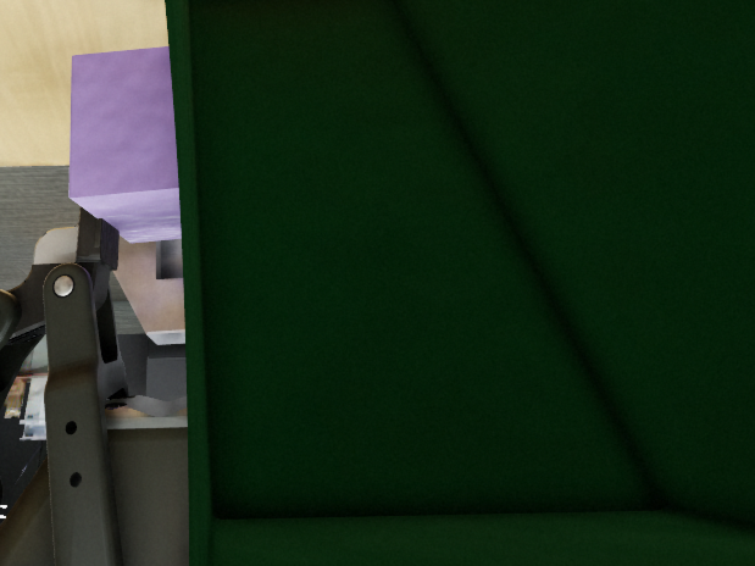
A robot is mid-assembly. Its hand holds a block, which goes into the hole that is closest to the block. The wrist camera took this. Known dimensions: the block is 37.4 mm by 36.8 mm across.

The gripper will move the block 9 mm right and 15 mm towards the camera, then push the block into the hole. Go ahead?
Not yet. Tilt the block's back end 13° away from the camera, pivoting on its leading end. Then make that move, and push it straight in.

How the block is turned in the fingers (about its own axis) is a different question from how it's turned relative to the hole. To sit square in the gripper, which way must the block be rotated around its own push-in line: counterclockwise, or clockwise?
It must be rotated clockwise, by 3 degrees.
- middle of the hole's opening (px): (200, 230)
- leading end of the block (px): (171, 194)
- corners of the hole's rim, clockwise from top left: (156, 193), (240, 187), (252, 273), (155, 279)
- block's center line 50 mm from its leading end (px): (158, 151)
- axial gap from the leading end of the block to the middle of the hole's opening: 8 mm
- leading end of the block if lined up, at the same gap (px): (199, 223)
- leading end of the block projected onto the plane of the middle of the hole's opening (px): (173, 203)
